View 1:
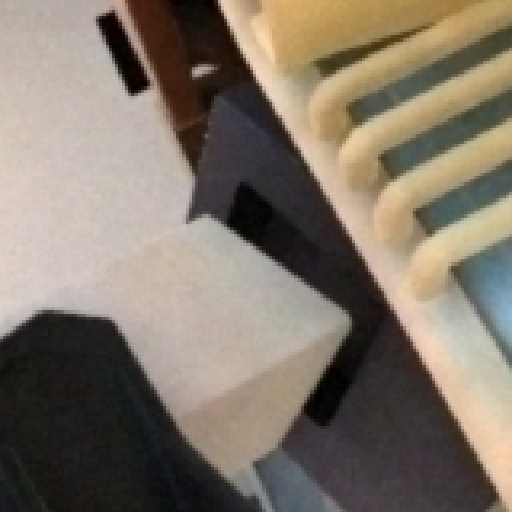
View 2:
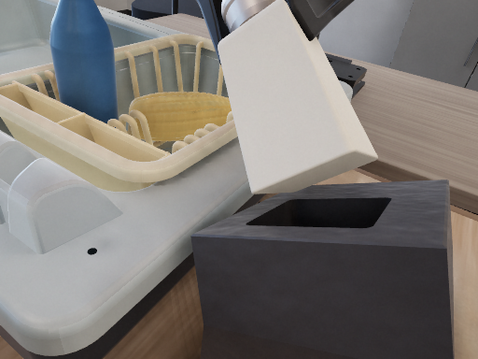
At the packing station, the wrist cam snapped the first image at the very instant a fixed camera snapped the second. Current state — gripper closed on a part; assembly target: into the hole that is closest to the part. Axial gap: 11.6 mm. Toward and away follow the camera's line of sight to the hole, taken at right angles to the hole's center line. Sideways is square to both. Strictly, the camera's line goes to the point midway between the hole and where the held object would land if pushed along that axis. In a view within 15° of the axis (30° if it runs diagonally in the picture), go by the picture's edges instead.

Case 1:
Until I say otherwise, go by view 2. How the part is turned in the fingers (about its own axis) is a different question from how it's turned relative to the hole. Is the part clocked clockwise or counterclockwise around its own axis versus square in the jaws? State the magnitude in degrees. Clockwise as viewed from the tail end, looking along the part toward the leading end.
3 deg counterclockwise
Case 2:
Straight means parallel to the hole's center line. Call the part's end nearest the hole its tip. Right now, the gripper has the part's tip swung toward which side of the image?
Right
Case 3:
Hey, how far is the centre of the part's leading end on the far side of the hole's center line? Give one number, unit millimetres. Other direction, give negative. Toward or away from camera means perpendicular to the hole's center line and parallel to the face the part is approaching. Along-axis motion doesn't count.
-0.3
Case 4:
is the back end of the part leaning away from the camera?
yes
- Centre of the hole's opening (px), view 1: (284, 310)
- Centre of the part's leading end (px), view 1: (241, 334)
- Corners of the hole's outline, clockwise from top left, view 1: (240, 176), (390, 311), (324, 432), (202, 308)
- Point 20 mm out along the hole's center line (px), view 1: (210, 353)
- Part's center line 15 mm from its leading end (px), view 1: (197, 359)
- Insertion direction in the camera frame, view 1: [0.75, -0.30, 0.60]
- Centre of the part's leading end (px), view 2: (318, 177)
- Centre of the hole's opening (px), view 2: (321, 210)
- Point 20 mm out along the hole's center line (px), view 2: (315, 153)
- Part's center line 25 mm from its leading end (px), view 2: (294, 111)
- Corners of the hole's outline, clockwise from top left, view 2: (242, 225), (290, 199), (392, 197), (371, 228)
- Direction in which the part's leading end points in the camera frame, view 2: [0.31, 0.94, -0.17]
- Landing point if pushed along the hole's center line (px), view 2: (322, 210)
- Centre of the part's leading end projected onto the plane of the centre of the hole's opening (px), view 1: (283, 310)
